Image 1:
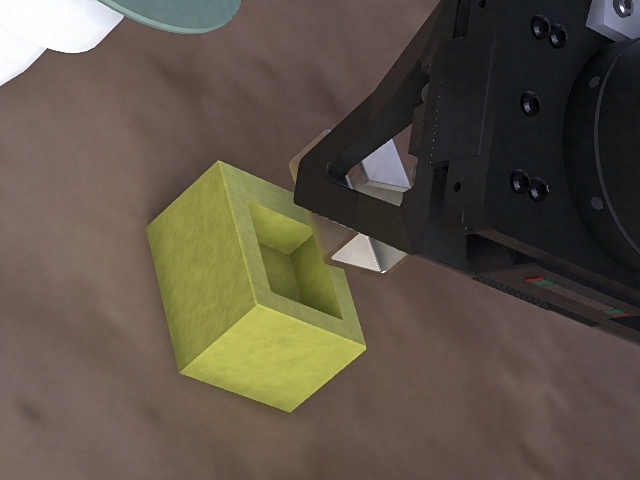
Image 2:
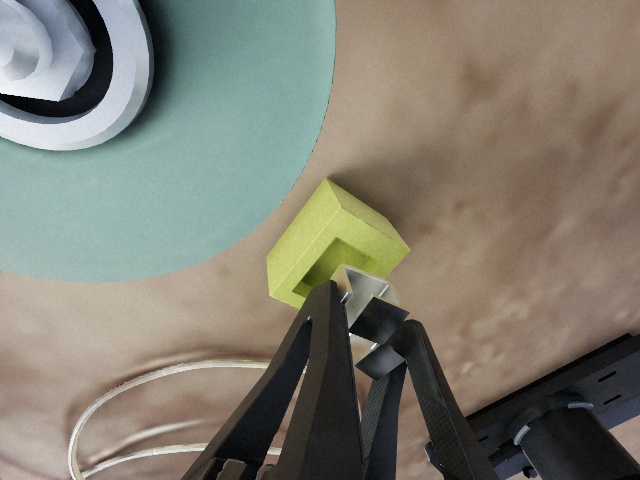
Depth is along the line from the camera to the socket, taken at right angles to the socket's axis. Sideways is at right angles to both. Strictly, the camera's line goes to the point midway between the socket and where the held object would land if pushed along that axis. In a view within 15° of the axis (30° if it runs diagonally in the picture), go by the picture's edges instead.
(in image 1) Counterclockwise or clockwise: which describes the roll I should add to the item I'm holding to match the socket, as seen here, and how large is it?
Clockwise, 8°.
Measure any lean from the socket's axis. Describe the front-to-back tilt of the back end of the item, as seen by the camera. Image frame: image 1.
Leaning toward the camera
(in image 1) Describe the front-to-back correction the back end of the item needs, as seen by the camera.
Leaning away from the camera
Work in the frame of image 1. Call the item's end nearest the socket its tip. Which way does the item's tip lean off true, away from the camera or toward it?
Away
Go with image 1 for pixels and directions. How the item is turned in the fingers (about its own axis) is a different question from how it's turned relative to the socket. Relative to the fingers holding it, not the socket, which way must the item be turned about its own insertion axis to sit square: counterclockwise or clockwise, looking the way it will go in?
Clockwise
